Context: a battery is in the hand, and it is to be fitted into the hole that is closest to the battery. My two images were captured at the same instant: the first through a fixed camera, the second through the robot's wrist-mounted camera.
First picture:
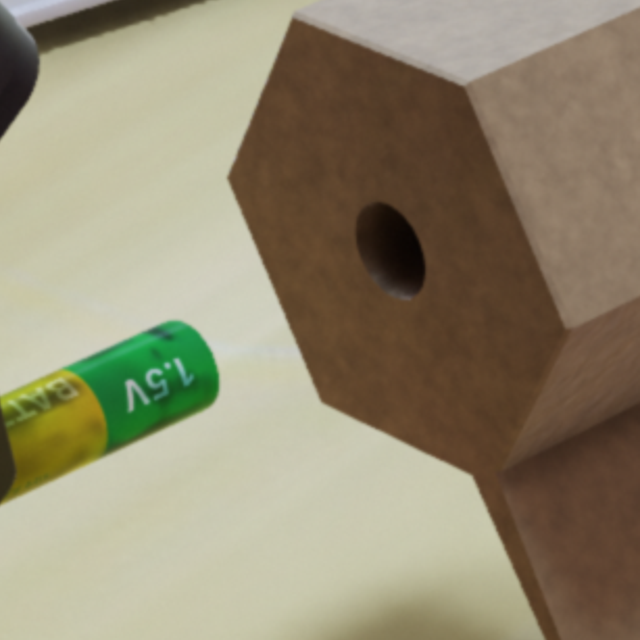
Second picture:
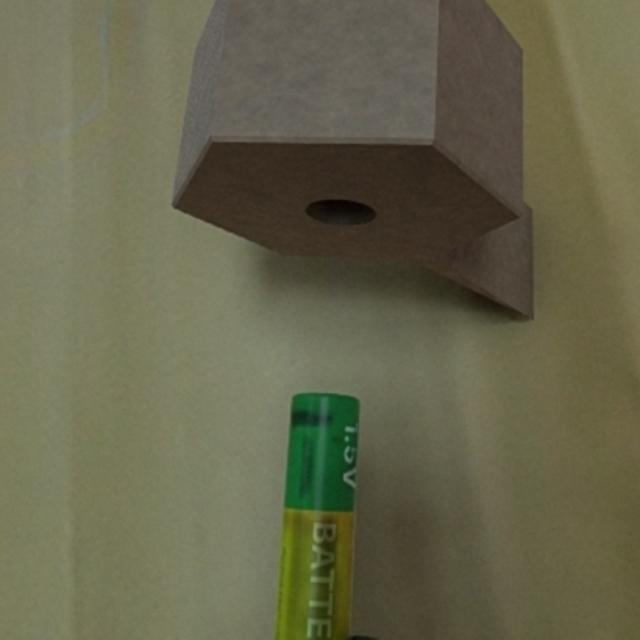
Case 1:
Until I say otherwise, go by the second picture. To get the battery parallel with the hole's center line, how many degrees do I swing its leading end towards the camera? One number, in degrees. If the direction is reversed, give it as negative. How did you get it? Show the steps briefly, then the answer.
If it were straight, the battery would be seen about 85° from end-on
It's seen about 83° from end-on
Its tail end leans 85 - 83 = 2° towards the camera, so its leading end points away from the camera
Final answer: +2
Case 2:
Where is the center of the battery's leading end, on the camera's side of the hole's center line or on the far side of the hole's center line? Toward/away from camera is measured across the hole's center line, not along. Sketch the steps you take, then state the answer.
The second picture: leading end at (326, 396), hole at (340, 212)
The first picture: leading end at (190, 363), hole at (390, 250)
Let g be the gap along the axis, d the offset away from the second picture's camera, and s the offset to the right in the second picture
s ≈ -0.1 mm
In the second picture it looks 27.6 mm out along the axis: 0.93 g + 0.36 d = 27.6
In the first picture it looks 2.1 mm across the axis (down is positive): 0.75 d + 0.66 s = 2.1
Solving: g = 28.6 mm, d = 2.9 mm
Final answer: Far side
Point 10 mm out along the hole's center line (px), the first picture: (321, 282)
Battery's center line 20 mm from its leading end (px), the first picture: (46, 429)
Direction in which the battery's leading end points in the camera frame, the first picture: [0.75, -0.34, 0.56]
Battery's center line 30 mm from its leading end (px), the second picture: (313, 616)
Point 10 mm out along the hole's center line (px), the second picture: (336, 273)
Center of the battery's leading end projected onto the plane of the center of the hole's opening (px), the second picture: (339, 219)
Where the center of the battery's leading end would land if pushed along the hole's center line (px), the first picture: (388, 272)
